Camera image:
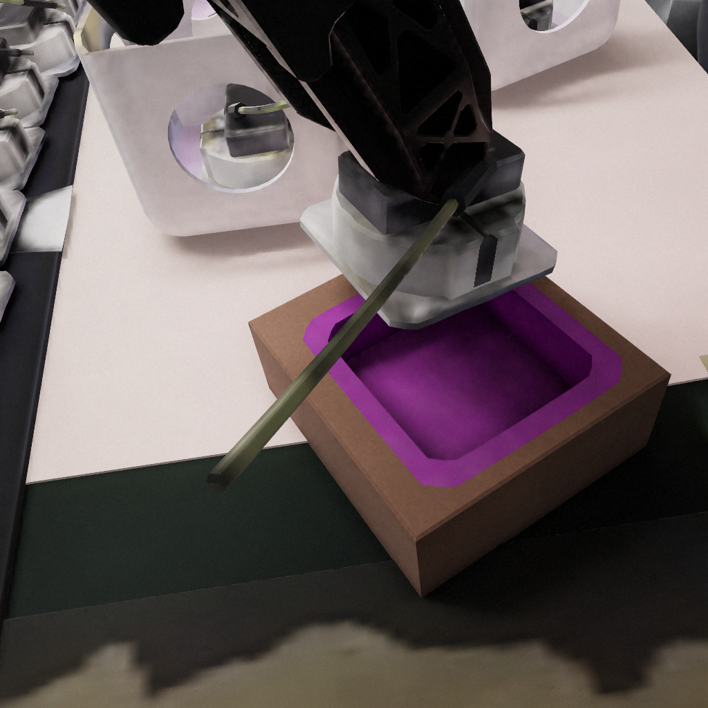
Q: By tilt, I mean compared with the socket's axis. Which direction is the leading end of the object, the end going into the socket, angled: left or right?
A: left
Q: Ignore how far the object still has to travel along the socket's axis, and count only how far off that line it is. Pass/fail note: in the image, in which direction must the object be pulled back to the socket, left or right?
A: Right
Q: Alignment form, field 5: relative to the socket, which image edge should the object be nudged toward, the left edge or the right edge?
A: Right edge
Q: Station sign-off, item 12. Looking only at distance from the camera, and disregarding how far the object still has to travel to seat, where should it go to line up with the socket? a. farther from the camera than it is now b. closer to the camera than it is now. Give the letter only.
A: b
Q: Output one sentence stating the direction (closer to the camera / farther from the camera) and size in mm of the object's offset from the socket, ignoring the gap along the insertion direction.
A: The object is 19.3 mm farther from the camera.
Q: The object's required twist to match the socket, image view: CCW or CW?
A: CCW
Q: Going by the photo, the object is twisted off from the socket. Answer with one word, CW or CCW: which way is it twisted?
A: CW
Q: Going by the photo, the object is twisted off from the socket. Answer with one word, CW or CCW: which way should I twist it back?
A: CCW
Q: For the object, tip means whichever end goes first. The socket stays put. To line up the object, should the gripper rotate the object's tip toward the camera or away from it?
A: Rotate the tip 4° away from the camera.
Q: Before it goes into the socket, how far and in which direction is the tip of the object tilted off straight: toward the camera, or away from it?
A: 4° toward the camera
